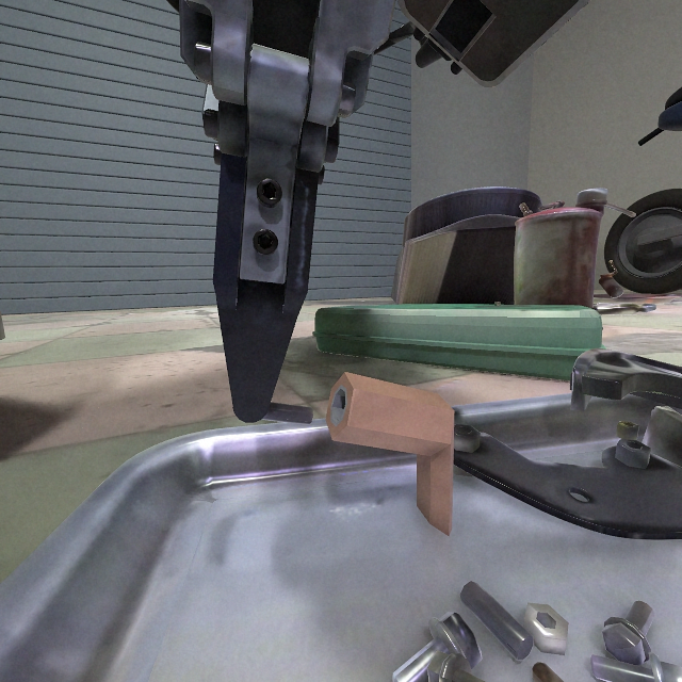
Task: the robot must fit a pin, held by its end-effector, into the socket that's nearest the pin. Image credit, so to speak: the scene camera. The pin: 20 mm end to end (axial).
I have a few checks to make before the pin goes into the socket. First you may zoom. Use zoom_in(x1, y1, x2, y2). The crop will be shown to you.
zoom_in(250, 340, 380, 470)
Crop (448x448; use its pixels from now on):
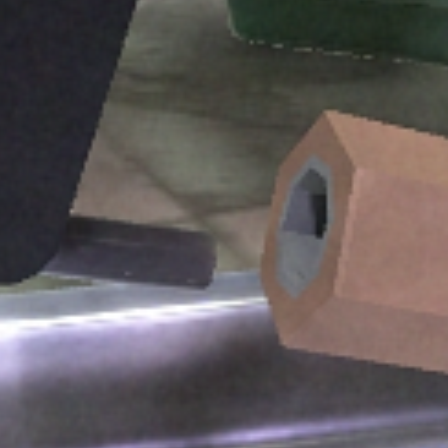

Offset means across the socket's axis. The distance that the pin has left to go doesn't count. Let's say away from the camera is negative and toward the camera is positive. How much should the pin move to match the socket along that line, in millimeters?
+2 mm

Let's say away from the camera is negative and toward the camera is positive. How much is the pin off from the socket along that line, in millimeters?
-2 mm

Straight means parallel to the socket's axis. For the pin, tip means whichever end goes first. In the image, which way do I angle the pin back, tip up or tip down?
Tip down

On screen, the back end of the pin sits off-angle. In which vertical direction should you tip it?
Up
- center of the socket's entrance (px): [303, 225]
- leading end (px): [207, 262]
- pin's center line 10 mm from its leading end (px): [89, 248]
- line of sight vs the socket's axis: 68°
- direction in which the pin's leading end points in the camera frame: [0.90, 0.20, 0.39]
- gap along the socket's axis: 7 mm
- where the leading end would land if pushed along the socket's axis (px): [286, 276]
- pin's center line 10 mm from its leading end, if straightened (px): [89, 241]
